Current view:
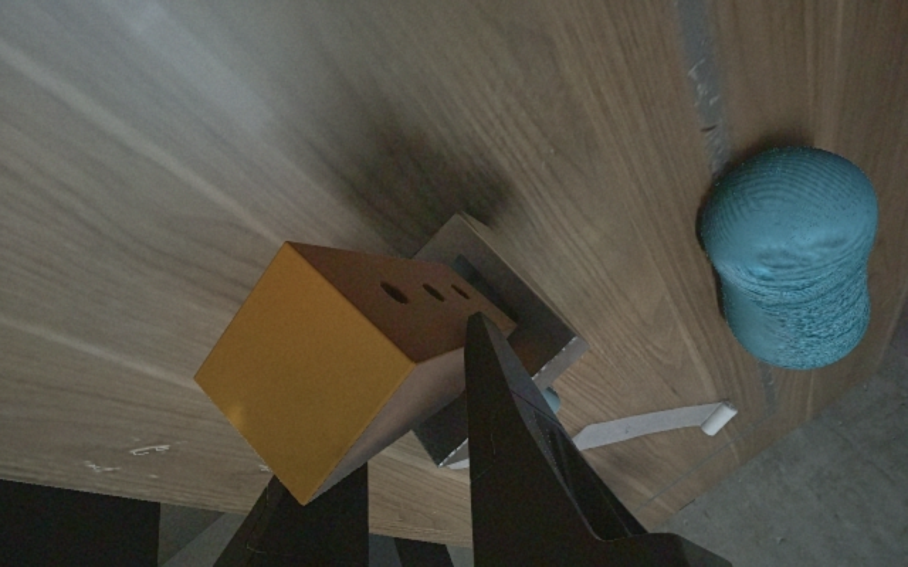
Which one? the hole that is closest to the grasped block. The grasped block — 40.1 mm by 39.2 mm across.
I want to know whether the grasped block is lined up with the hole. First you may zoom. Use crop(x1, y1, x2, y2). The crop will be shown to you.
crop(270, 100, 650, 480)
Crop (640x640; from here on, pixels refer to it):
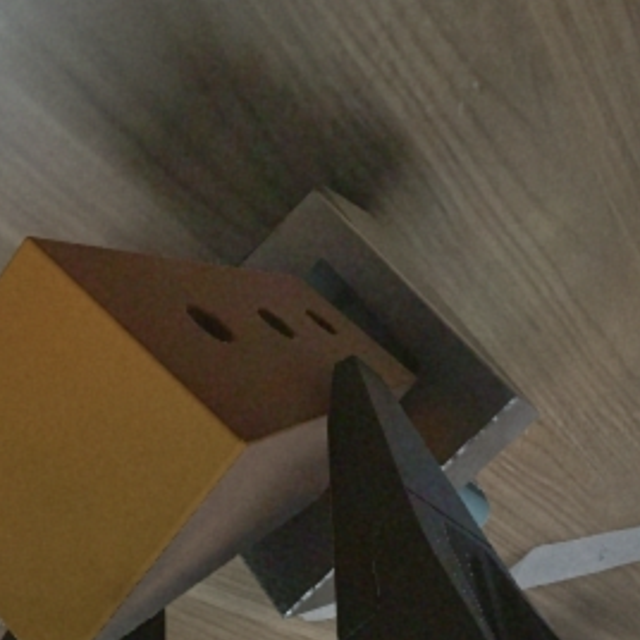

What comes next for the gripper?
Tilt the grasped block's tail end 10 degrees up in the image and 8 degrees farther from the camera, pivoting on its leading end. Roll it 5 degrees clockwise, as seen from its tail end. Shift the grasped block 6 mm up in the image and 4 mm farther from the camera. Then slide it straight in.

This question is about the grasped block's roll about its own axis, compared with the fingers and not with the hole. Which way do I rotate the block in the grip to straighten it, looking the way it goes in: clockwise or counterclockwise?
clockwise

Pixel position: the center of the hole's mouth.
[314, 363]

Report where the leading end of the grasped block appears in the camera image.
[307, 387]

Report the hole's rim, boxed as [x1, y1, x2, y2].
[217, 256, 422, 476]

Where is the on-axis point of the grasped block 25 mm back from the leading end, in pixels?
[271, 396]

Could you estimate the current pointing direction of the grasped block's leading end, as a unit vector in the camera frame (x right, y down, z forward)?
[0.32, 0.01, 0.95]

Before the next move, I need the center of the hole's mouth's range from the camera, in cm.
20.4 cm

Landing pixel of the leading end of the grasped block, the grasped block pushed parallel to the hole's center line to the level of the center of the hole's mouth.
[317, 390]
